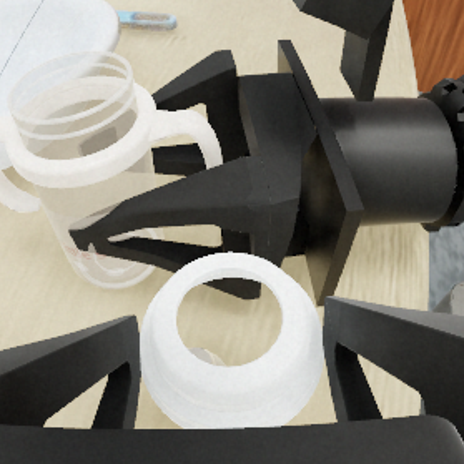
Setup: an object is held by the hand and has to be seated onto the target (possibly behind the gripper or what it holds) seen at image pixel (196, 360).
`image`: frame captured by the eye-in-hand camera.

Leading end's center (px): [231, 349]
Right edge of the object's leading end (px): [322, 349]
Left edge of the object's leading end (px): [141, 348]
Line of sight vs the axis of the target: 20°
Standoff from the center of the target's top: 16.5 mm
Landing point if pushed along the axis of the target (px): [228, 368]
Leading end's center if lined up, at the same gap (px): [194, 340]
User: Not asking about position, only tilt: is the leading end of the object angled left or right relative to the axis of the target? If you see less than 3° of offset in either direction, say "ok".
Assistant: Right
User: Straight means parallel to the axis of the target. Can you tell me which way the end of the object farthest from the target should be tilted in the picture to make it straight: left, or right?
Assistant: Right
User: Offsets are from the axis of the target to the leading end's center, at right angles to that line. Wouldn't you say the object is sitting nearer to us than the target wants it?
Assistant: Yes
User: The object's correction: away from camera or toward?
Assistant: Away from the camera.
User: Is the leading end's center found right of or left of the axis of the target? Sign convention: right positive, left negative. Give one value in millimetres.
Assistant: +10.5
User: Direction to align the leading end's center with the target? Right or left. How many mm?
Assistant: Left, 10.5 mm
